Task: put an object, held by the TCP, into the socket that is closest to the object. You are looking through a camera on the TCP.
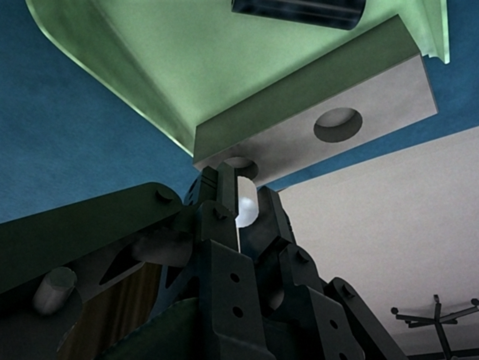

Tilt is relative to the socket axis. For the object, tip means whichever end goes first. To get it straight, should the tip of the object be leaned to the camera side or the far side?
Lean it 23° to the camera side.
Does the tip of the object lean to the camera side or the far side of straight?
It leans to the far side, by 23°.
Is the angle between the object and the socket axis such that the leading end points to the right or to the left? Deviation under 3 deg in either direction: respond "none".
none
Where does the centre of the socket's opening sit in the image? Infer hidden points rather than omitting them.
(238, 170)
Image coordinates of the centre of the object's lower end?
(238, 191)
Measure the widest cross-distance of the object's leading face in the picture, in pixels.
36 px
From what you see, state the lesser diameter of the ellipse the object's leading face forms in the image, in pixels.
30 px
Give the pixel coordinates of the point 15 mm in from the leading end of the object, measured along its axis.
(239, 210)
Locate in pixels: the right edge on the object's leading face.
(256, 191)
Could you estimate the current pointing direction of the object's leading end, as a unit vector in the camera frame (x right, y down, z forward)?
[-0.01, -0.49, 0.87]
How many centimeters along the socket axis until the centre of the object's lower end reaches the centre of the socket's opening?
1.2 cm
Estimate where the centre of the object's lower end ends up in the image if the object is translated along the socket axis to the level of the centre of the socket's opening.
(238, 170)
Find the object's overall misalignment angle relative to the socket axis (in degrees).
23 deg
